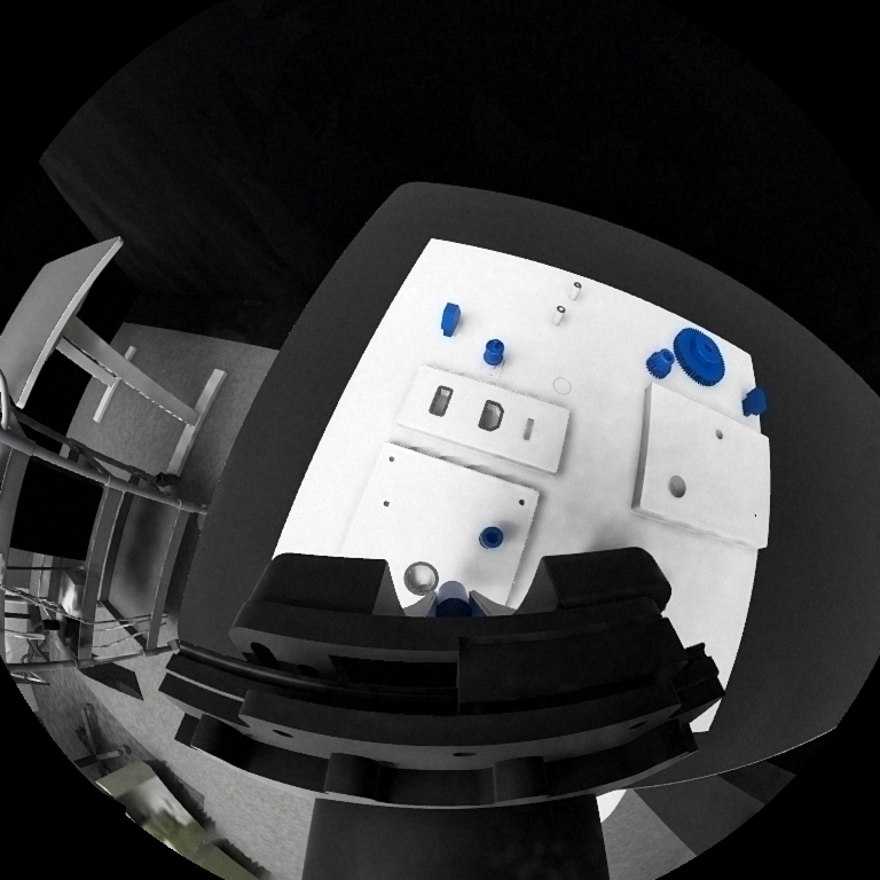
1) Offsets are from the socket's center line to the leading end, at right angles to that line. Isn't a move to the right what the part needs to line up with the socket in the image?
No
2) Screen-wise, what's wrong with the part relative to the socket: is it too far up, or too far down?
It's too far down on the screen.
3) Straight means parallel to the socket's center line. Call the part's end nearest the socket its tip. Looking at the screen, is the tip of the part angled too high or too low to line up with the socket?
Too high
